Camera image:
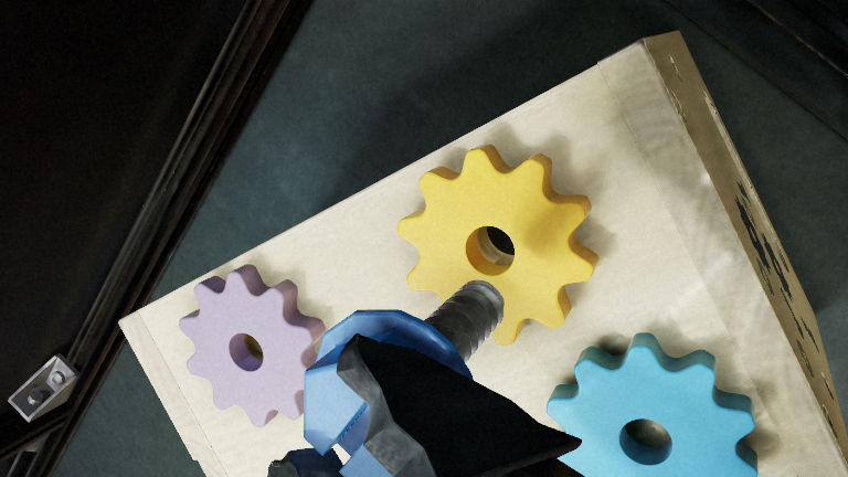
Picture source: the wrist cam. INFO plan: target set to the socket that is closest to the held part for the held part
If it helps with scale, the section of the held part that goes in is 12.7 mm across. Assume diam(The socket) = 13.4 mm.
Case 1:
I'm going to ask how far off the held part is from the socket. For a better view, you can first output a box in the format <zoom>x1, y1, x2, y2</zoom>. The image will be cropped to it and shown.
<zoom>440, 180, 620, 360</zoom>
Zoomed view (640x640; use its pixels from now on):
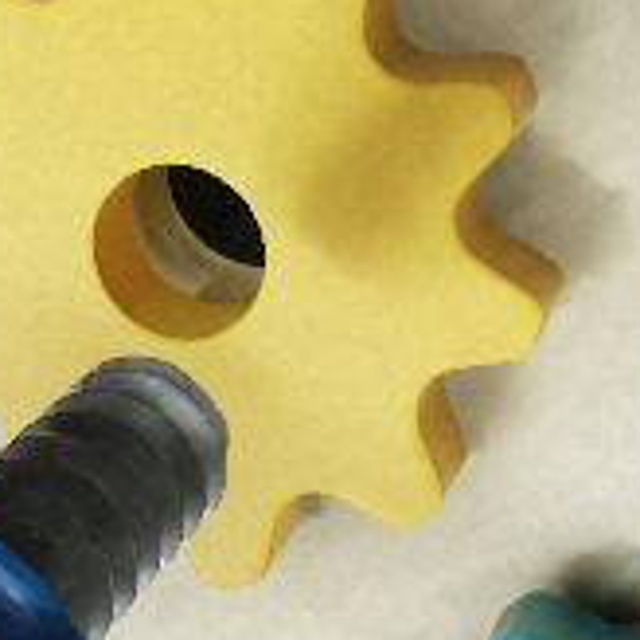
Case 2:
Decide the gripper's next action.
Tilt the held part's rear end 2.8 deg to the right, pivoting on its leading end. Move the held part 4.2 mm to the left and 6.6 mm toward the top of the picture. Then slide it straight in.
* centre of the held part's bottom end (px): x=154, y=424
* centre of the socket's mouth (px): x=177, y=252
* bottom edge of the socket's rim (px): x=175, y=338
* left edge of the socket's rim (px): x=91, y=241
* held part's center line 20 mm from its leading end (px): x=38, y=541
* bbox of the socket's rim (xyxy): [92, 164, 265, 338]
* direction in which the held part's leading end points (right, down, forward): [0.43, -0.29, 0.86]
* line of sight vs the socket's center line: 24.3 deg
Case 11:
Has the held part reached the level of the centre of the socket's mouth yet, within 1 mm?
no
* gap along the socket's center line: 17.8 mm
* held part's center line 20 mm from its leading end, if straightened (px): x=52, y=534
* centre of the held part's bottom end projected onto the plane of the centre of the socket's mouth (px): x=228, y=343
